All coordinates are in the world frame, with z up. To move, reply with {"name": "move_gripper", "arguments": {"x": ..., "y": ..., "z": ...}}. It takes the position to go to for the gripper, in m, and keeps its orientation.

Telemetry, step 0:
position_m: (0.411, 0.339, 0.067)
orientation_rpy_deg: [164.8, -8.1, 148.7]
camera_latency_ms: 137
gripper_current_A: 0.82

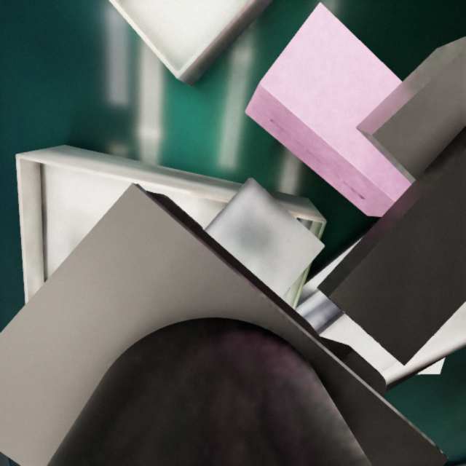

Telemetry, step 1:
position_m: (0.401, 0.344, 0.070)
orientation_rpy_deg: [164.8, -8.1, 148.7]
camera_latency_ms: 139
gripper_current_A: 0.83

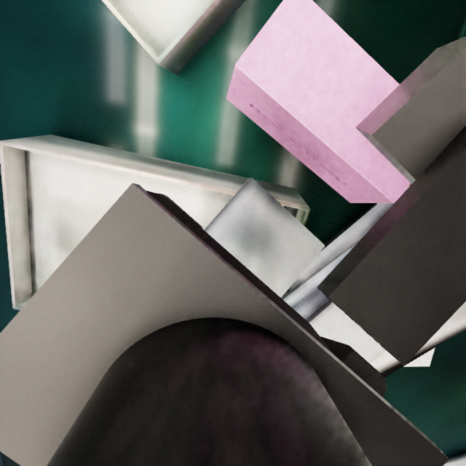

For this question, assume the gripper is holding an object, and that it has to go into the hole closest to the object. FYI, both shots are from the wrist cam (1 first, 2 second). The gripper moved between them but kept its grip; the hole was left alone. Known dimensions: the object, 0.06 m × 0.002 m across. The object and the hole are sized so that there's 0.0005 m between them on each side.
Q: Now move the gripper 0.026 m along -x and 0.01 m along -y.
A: {"name": "move_gripper", "arguments": {"x": 0.375, "y": 0.334, "z": 0.070}}
